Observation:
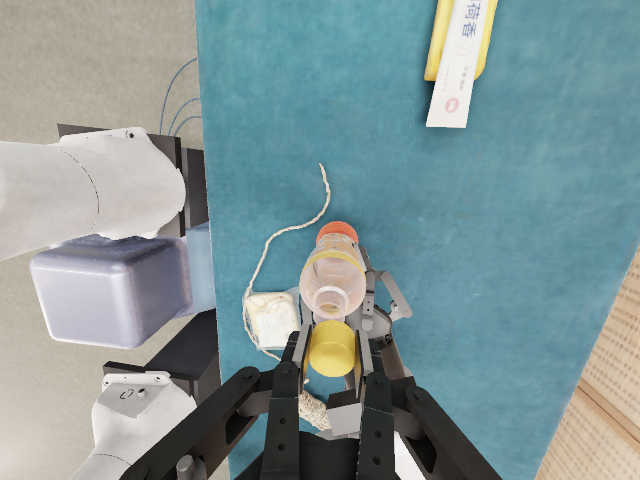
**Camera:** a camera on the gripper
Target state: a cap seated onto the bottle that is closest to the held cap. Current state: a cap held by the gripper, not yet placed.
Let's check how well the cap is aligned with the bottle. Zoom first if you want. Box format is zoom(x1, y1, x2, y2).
zoom(270, 300, 380, 410)
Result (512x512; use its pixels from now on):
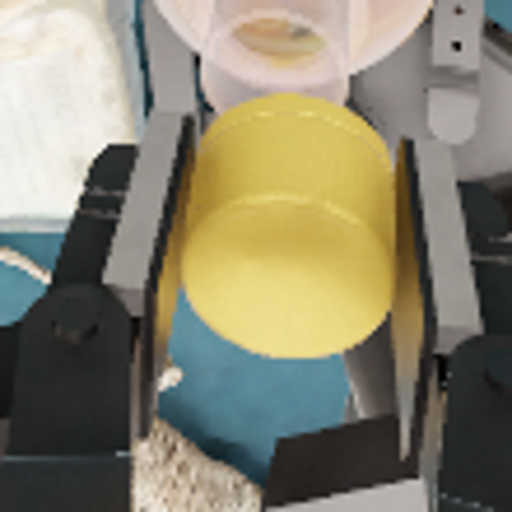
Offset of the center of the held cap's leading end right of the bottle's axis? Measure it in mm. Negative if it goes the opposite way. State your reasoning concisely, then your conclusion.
Leading end at x=293, y=175, bottle at x=274, y=76
Gap along the axis ≈ 19.4 mm
Pushed straight on, it lands at x=297, y=99
Its miss has a component of 24.9 px right
Scale that way ≈ 5.93 px/mm
Offset = 24.9 / 5.93 = 4.2 mm
Answer: 4.2
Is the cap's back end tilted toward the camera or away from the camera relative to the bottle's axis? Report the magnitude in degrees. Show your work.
Leading end at x=293, y=175
20 mm back along its center line: x=286, y=283
If it were straight, that would be at x=287, y=273
The difference has a component of 10.7 px away from the camera
At about 6.01 px/mm, that's 10.7 / 6.01 = 1.8 mm
Its back end leans asin(1.8 / 20) = 5° that way, so its leading end points toward the camera
Answer: 5° away
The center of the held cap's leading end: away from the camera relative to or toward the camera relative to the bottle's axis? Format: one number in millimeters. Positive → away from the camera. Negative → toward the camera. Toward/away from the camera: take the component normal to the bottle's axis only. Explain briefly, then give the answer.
Leading end at x=293, y=175, bottle at x=274, y=76
Gap along the axis ≈ 19.4 mm
Pushed straight on, it lands at x=297, y=99
Its miss has a component of 20.5 px away from the camera
Scale that way ≈ 5.12 px/mm
Offset = 20.5 / 5.12 = 4.0 mm
Answer: 4.0
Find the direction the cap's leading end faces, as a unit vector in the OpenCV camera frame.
[0.10, -0.36, 0.93]
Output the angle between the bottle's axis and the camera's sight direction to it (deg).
34
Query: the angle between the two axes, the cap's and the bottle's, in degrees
5
